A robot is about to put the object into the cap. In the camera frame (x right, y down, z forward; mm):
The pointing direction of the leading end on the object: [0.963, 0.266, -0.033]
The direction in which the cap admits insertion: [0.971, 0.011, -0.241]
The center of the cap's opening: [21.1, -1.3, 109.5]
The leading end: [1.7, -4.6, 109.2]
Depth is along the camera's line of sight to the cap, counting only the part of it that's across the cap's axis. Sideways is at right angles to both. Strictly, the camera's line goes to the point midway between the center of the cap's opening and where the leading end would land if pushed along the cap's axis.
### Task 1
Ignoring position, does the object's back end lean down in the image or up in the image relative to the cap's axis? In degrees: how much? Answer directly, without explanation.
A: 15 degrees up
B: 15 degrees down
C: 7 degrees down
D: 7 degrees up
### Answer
A

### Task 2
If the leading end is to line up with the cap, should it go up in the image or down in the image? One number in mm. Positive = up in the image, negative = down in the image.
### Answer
-3

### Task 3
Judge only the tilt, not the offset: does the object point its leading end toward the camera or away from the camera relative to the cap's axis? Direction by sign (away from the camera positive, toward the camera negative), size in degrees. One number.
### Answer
12

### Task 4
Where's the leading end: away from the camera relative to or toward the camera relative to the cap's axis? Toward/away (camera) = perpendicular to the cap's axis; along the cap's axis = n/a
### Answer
toward
